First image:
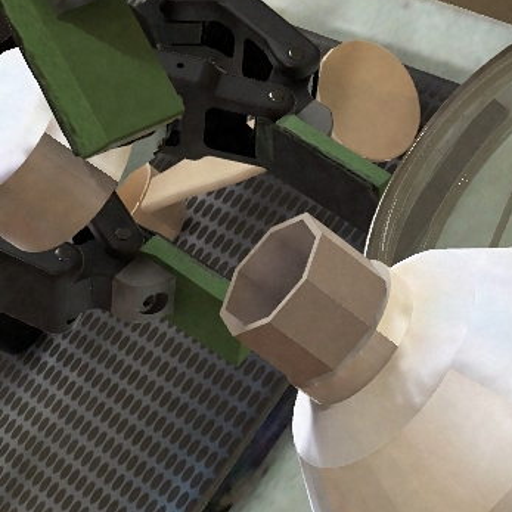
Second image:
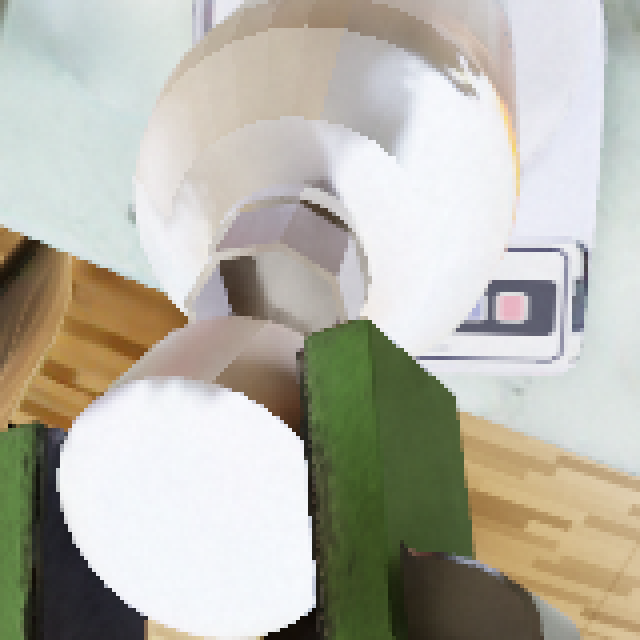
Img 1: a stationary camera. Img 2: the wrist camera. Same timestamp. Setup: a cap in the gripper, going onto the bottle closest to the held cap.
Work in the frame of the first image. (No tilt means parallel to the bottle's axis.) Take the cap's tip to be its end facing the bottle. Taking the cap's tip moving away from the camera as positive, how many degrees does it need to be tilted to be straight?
-9°
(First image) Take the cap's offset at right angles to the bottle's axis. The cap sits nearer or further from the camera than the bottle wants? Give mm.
Further, 3 mm.
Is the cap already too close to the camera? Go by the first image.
No
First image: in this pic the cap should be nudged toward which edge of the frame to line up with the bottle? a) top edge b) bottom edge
a
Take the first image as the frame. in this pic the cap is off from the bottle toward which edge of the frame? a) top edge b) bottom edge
b
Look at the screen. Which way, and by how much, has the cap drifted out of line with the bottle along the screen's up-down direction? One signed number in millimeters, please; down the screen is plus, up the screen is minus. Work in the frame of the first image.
+7 mm
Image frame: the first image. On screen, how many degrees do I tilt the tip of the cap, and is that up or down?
2°, down
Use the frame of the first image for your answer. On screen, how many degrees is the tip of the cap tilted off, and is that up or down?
2°, up
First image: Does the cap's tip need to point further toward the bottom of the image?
Yes
